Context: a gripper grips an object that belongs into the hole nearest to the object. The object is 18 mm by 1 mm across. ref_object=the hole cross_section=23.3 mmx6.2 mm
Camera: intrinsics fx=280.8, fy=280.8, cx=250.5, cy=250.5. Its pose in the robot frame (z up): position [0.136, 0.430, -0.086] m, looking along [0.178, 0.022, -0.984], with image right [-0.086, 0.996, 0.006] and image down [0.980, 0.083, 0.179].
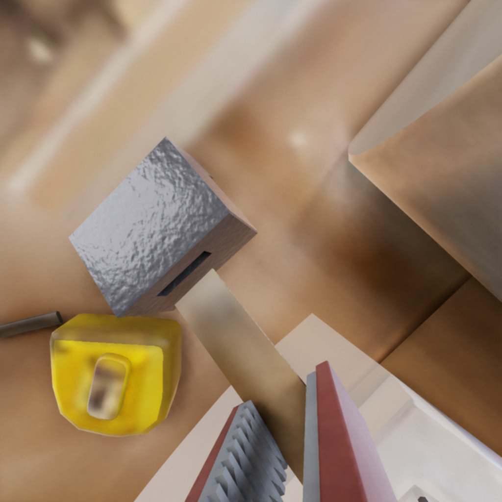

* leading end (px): (193, 286)
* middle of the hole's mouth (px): (184, 274)
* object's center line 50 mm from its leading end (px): (296, 423)
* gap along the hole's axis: 6.9 mm
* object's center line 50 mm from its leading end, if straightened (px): (294, 425)
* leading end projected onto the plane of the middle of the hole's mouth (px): (182, 271)
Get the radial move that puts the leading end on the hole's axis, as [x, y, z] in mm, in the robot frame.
[1.9, 0.1, -3.1]
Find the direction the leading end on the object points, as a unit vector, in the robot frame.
[-0.61, -0.68, -0.41]
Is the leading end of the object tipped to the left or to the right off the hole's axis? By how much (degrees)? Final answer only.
left, 1 degree
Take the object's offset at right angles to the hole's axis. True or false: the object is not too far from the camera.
True
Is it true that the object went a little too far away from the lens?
No
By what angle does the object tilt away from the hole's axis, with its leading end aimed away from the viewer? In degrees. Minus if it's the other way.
0
